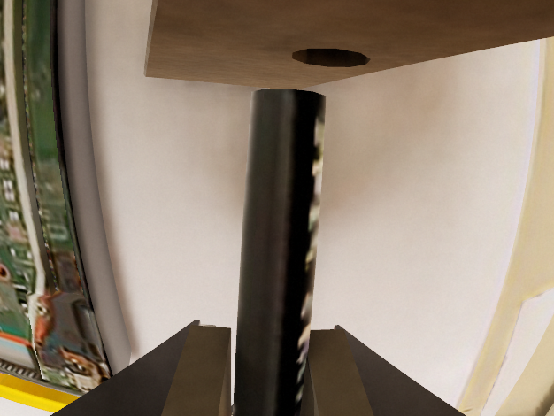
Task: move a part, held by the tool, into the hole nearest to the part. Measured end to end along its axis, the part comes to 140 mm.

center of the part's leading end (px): (289, 93)
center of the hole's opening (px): (331, 58)
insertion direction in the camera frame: [0.06, -1.00, 0.00]
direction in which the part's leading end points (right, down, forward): [0.06, -1.00, -0.02]
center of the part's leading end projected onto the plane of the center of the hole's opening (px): (292, 55)
